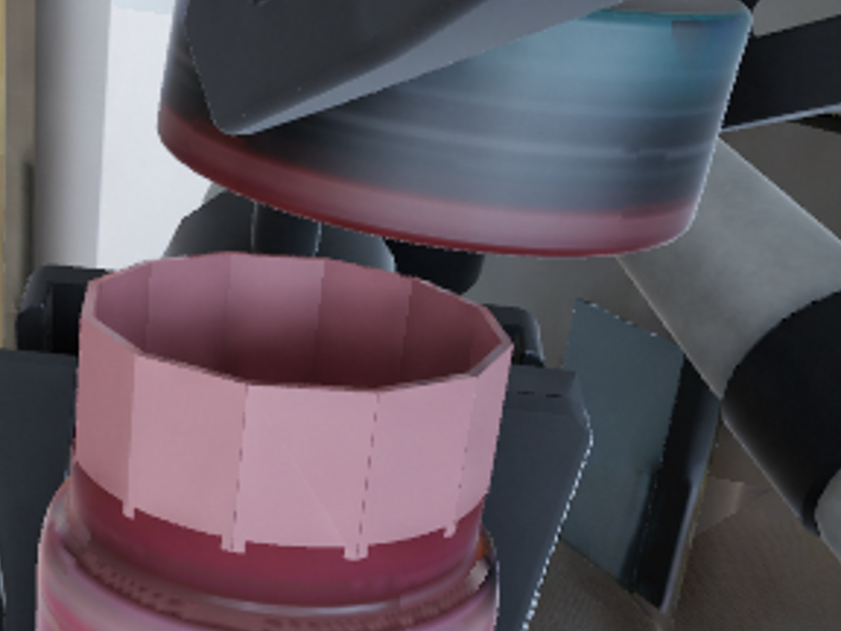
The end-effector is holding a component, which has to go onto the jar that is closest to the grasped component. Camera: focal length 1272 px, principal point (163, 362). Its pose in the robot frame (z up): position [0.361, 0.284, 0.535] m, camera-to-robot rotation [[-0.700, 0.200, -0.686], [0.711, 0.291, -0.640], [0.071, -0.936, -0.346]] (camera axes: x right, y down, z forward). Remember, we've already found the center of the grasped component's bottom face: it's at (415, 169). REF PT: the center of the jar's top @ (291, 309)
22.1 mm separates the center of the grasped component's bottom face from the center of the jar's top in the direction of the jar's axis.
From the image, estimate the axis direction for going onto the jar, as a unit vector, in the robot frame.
[0.00, 0.00, -1.00]
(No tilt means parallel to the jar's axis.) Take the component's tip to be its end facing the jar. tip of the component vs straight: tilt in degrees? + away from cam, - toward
+4°
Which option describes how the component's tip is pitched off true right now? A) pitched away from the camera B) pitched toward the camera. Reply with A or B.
A
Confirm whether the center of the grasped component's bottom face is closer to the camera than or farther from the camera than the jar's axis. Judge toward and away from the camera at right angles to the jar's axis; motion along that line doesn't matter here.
closer
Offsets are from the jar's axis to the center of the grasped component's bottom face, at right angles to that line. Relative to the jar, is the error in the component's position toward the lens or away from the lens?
Toward the lens
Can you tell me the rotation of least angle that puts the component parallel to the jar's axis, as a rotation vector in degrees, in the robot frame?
[5, -1, 0]
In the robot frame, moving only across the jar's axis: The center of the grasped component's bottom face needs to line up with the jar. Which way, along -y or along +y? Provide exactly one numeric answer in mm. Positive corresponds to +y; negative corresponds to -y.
-15.3
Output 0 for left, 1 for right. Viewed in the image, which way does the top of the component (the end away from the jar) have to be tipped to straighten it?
0
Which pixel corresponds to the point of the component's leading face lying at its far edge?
(414, 113)
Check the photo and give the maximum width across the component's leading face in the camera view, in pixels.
540
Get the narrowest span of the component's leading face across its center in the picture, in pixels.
132
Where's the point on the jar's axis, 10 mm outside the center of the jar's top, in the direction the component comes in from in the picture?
(299, 238)
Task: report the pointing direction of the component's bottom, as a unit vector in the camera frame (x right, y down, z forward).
[-0.13, 0.90, 0.41]
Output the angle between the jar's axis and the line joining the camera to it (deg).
73
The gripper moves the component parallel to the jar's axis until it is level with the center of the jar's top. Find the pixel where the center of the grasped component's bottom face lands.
(391, 338)
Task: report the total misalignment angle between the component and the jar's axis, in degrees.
5
